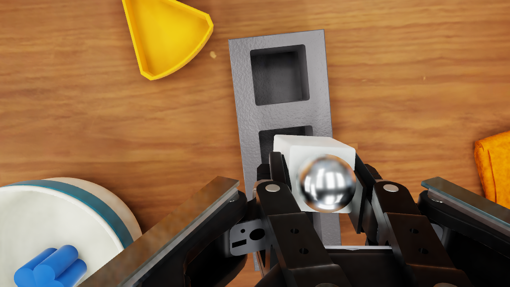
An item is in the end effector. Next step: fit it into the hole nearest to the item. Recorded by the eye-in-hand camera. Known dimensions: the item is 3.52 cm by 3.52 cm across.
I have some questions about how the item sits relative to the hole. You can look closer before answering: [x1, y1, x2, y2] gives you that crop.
[220, 90, 400, 270]
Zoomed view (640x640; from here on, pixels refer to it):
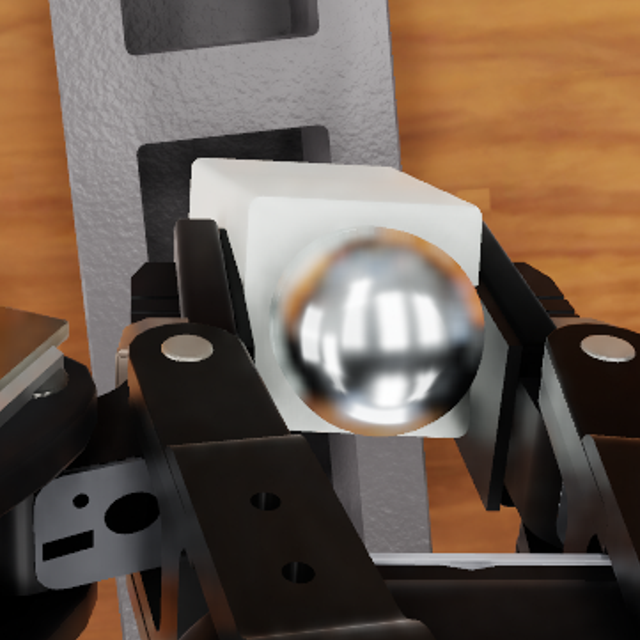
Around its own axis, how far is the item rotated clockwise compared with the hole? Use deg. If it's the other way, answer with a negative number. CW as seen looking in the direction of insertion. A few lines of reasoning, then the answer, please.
Across its leading end, its midline runs from (283, 366) to (294, 162)
Matched to the hole, that would run from (299, 365) to (278, 162)
So it's rolled about 9° clockwise
Answer: +9
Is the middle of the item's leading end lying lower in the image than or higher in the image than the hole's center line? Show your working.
Leading end at (289, 264), hole at (241, 229)
Gap along the axis ≈ 20.9 mm
Pushed straight in, it lands at (272, 243)
Its miss has a component of 14.6 px toward the bottom of the picture
Scale that way ≈ 5.26 px/mm
Offset = 14.6 / 5.26 = 2.8 mm
Answer: Lower
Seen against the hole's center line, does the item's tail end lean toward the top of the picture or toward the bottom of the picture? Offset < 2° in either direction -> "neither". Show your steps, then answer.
Leading end at (289, 264)
50 mm back along its center line: (343, 305)
If it were straight, that would be at (347, 335)
The difference has a component of 30.1 px toward the top of the picture
At about 7.45 px/mm, that's 30.1 / 7.45 = 4.0 mm
Its tail end leans asin(4.0 / 50) = 5° that way, so its leading end points toward the bottom of the picture
Answer: Up
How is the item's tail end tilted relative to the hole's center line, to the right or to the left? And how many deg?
1° left
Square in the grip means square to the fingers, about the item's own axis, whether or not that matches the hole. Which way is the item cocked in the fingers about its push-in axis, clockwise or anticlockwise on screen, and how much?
clockwise, 3°
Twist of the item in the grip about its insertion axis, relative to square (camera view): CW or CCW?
CW
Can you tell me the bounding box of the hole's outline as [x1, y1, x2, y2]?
[135, 123, 344, 333]
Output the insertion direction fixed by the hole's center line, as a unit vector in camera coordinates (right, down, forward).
[-0.02, -0.13, 0.99]
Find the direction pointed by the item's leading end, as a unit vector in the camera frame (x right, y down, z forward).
[-0.01, -0.05, 1.00]
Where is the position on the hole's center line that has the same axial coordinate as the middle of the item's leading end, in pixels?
(255, 248)
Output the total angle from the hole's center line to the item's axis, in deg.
5
